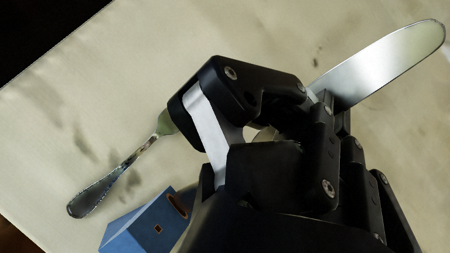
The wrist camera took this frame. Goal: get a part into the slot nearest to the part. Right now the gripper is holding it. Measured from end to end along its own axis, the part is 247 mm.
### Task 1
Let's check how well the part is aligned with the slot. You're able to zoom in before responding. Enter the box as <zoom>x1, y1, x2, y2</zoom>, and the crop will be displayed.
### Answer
<zoom>140, 153, 240, 253</zoom>
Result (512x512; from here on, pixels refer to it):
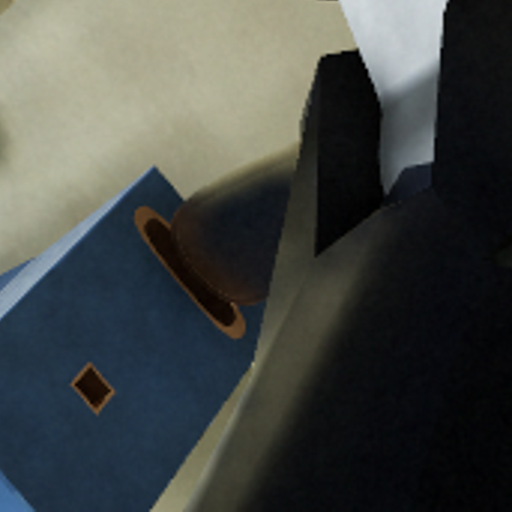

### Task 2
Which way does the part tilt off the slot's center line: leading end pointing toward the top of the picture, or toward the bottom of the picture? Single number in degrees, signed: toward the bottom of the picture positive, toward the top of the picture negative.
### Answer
-1

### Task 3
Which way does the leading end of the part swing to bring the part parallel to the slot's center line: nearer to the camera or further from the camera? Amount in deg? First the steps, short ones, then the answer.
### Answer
If it were straight, the part would be seen about 53° from end-on
It's seen about 31° from end-on
Its rear end leans 53 - 31 = 22° nearer to the camera, so its leading end points further from the camera
Final answer: nearer, 22°

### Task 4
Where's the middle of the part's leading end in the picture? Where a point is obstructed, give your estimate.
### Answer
[198, 269]

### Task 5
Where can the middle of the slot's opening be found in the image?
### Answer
[190, 272]

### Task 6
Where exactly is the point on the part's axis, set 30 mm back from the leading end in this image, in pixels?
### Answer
[274, 216]

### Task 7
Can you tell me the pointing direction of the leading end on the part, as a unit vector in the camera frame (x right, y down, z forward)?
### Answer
[-0.54, 0.48, 0.69]

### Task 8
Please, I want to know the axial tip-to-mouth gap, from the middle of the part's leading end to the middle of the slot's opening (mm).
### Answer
2.3 mm

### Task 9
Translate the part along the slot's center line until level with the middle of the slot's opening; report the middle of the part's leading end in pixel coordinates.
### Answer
[190, 275]

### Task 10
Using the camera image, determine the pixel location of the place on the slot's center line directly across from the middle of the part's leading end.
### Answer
[198, 266]

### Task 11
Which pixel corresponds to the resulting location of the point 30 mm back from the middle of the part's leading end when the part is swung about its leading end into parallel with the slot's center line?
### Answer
[310, 187]
